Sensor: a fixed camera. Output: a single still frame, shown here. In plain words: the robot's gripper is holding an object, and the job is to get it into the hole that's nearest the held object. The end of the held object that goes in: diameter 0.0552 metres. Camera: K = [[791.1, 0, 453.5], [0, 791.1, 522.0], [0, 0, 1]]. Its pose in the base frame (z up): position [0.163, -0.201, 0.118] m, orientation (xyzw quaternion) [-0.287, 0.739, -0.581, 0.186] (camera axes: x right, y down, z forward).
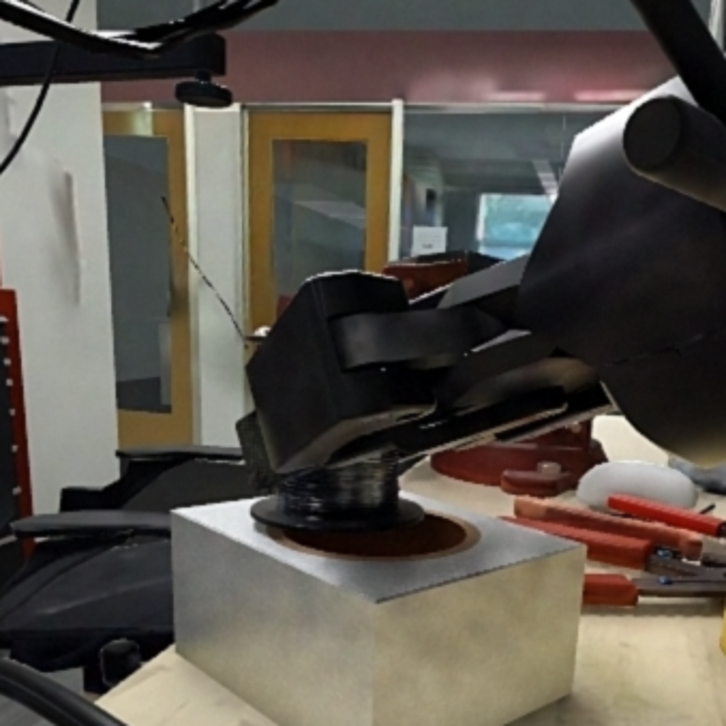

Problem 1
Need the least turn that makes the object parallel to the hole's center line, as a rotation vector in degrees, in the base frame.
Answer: [-1, -2, 0]

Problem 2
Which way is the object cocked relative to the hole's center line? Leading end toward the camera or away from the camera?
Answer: toward

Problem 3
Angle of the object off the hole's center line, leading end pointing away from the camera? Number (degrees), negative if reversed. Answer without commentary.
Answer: -1.6

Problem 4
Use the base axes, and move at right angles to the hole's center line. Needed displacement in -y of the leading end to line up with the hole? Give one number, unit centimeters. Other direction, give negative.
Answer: +0.38

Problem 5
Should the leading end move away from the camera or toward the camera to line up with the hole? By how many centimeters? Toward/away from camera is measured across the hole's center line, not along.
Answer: Can't tell exactly from this view: somewhere between 1.50 cm toward and 0.40 cm toward. I'd look again from closer, or from another side.

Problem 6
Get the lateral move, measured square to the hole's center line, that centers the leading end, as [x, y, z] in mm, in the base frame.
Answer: [-13.1, -3.8, 0.0]

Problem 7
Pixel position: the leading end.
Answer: (338, 513)

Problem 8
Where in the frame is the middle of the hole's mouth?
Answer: (375, 529)

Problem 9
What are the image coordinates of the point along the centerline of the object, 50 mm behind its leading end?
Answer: (339, 354)

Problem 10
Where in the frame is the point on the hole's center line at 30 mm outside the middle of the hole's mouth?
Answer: (378, 434)

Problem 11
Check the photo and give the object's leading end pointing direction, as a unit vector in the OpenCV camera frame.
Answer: [-0.04, 0.97, 0.23]

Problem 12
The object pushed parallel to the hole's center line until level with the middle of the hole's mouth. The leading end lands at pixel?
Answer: (338, 522)
